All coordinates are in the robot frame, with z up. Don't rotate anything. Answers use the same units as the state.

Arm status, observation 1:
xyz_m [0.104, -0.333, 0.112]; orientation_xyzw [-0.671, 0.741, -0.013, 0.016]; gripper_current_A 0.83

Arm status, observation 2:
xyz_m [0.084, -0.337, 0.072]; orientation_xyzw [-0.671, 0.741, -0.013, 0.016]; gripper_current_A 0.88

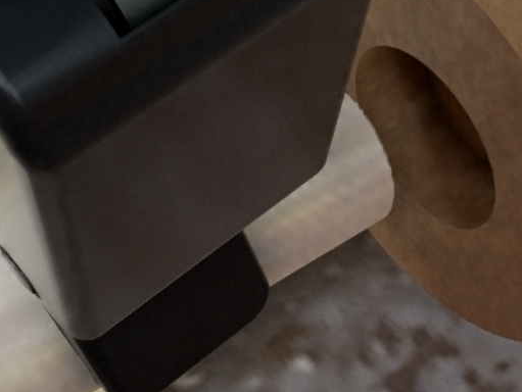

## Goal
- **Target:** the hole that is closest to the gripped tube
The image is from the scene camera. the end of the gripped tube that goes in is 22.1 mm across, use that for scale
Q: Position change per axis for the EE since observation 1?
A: [-0.020, -0.004, -0.040]
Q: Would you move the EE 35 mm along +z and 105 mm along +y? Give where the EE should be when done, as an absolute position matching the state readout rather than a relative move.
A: [0.084, -0.232, 0.107]
